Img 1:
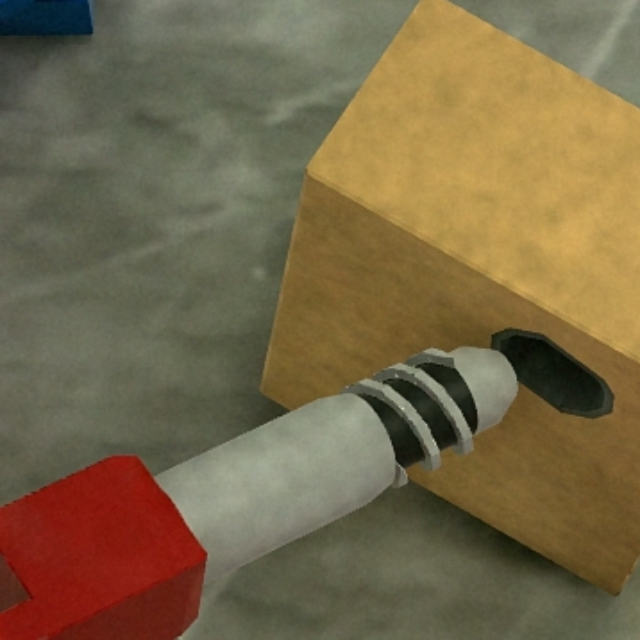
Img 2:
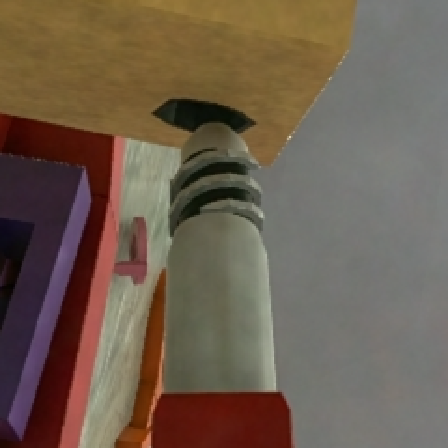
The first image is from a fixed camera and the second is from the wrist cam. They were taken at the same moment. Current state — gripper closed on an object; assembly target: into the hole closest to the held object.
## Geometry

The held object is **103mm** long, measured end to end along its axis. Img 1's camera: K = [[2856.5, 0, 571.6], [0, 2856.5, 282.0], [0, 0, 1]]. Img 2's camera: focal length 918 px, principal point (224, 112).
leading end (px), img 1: (503, 373)
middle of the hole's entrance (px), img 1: (551, 374)
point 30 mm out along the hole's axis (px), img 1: (439, 559)
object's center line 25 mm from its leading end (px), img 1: (341, 451)
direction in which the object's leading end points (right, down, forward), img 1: [0.79, -0.38, 0.48]
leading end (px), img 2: (214, 136)
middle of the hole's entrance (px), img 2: (203, 118)
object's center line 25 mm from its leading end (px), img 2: (216, 260)
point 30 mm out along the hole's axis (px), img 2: (169, 294)
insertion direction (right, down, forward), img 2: [0.17, -0.93, 0.32]
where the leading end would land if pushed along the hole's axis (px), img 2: (218, 111)
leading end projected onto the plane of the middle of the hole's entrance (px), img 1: (519, 347)
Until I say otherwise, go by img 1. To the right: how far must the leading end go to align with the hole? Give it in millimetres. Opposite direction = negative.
5
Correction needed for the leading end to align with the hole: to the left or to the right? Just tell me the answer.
right
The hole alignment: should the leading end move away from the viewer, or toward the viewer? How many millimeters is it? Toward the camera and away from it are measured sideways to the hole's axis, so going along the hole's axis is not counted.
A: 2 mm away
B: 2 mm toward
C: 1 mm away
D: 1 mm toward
A
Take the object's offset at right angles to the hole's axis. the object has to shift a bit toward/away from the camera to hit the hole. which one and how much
away, 2 mm
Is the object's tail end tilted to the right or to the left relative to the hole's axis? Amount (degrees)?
29 degrees left
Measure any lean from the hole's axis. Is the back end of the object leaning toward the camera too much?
Yes
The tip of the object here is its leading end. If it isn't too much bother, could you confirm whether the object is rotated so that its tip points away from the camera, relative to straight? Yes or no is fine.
Yes
